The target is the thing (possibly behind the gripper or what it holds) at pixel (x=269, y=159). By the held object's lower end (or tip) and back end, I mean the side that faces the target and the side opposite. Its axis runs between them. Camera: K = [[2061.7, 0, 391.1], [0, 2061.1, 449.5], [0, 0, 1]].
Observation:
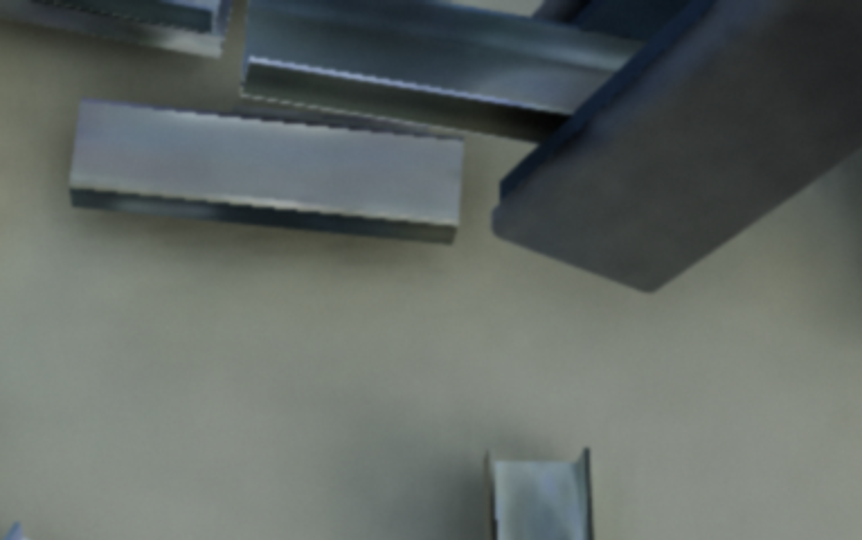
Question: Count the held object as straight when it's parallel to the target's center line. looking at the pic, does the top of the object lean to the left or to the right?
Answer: right
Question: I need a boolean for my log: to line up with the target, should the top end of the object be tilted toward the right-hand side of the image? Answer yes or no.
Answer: no
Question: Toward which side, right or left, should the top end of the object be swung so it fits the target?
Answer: left
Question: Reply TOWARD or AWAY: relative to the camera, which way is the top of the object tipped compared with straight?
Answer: AWAY
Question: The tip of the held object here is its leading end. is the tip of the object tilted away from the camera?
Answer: no
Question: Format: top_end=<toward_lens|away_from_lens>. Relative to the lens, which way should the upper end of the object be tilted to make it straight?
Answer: top_end=toward_lens
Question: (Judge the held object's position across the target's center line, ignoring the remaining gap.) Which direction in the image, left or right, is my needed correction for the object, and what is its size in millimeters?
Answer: Left, 22.0 mm
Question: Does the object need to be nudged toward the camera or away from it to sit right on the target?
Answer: Away from it
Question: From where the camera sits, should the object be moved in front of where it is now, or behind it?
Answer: behind
